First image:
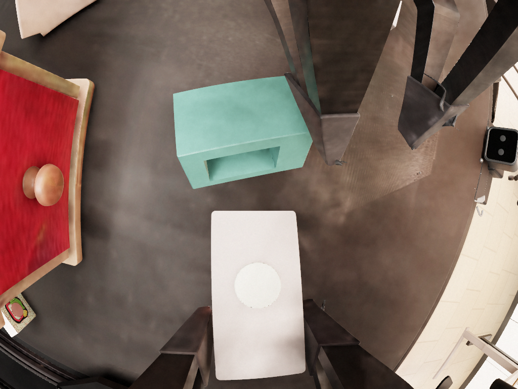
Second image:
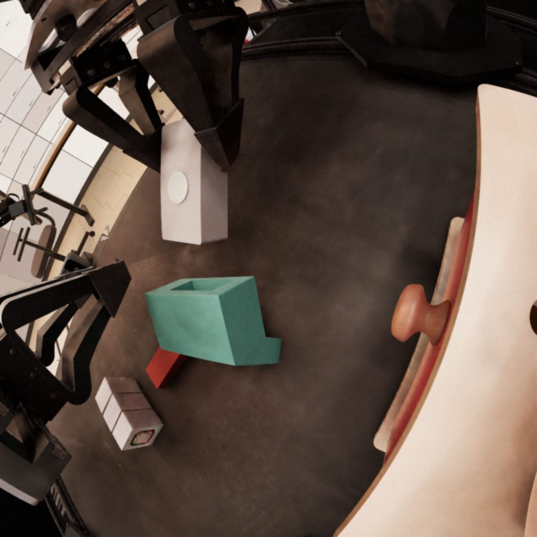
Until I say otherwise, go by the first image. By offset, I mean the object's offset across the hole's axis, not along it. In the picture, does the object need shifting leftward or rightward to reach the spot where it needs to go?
It needs shifting rightward.
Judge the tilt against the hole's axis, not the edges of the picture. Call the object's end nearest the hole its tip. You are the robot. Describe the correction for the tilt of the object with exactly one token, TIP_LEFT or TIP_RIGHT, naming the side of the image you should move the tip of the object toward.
TIP_LEFT
